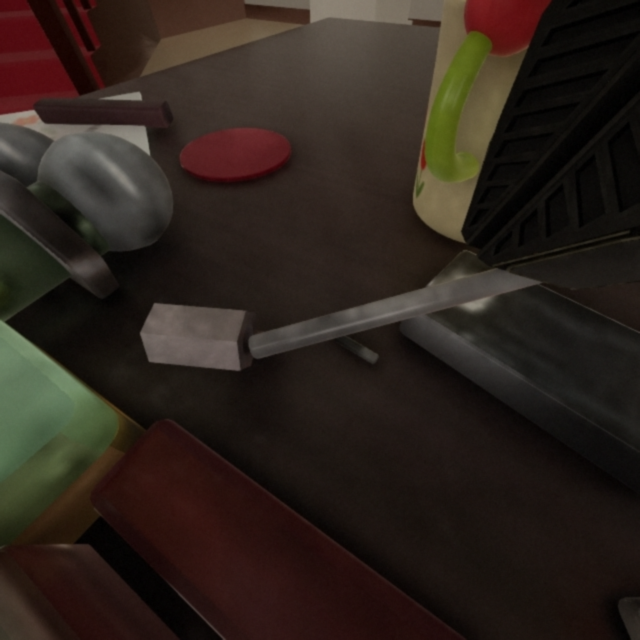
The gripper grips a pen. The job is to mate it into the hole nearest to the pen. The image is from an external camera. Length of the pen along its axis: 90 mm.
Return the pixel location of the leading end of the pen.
(252, 347)
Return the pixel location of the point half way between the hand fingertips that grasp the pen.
(517, 258)
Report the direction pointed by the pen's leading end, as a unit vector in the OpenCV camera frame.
[-0.96, 0.26, 0.09]
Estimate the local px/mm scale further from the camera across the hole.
1.1
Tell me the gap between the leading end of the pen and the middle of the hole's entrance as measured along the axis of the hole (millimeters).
1.8
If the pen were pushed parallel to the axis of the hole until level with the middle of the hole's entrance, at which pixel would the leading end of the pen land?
(245, 347)
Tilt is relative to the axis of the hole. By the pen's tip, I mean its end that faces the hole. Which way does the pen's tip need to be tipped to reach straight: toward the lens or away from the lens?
Toward the lens, by 3°.
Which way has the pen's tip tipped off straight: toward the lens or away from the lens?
Away from the lens, by 3°.
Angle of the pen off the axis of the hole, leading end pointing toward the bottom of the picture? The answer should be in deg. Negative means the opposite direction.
20
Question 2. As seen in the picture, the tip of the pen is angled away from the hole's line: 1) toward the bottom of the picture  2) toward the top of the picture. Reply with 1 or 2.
1
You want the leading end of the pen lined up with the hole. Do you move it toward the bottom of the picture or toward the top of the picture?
Up
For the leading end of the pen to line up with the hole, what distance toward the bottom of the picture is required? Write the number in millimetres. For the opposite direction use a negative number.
-2.1
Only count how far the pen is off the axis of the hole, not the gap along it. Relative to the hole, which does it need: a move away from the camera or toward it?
away
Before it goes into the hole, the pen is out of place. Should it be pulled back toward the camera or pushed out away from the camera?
Pushed out
